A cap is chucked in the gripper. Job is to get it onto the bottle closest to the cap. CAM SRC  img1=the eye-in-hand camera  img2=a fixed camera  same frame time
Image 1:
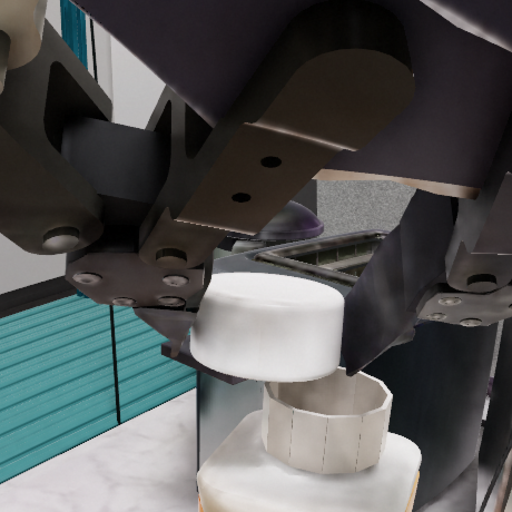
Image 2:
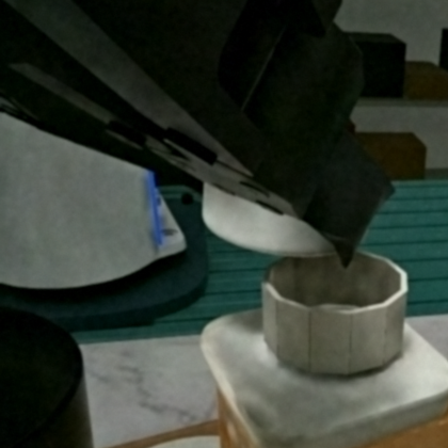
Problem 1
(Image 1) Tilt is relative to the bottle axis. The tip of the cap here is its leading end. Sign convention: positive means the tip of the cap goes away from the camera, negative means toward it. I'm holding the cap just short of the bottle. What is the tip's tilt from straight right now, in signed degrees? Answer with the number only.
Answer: -4.7
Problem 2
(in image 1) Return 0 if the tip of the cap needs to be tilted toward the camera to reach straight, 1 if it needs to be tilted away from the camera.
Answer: 1
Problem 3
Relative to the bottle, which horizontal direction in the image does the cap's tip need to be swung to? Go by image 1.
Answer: Right
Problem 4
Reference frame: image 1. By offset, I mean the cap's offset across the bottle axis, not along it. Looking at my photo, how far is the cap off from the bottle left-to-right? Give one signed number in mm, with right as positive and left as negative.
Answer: -18.7 mm
